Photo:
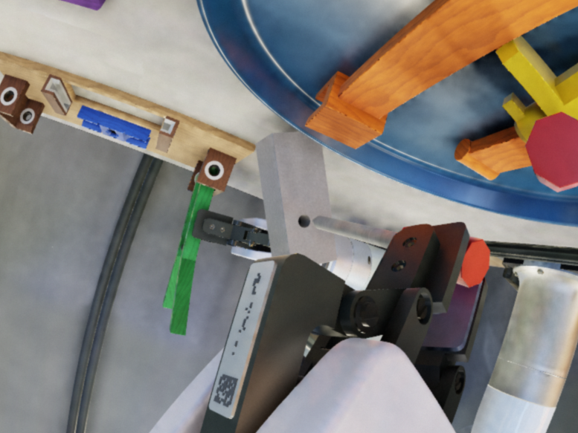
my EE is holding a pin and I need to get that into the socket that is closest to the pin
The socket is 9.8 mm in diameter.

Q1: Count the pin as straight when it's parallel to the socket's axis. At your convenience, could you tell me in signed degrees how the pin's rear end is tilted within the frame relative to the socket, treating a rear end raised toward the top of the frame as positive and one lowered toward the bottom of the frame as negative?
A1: -7.0°

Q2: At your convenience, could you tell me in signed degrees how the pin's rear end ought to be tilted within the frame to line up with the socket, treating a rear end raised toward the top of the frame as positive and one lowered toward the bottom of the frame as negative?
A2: +7.0°

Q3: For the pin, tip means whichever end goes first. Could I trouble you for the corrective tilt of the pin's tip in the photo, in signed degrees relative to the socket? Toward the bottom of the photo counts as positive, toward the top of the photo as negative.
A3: +7.0°

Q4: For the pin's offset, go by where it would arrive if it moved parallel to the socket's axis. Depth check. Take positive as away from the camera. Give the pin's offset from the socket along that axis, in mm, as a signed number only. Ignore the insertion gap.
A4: -2

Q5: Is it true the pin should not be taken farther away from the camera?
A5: No
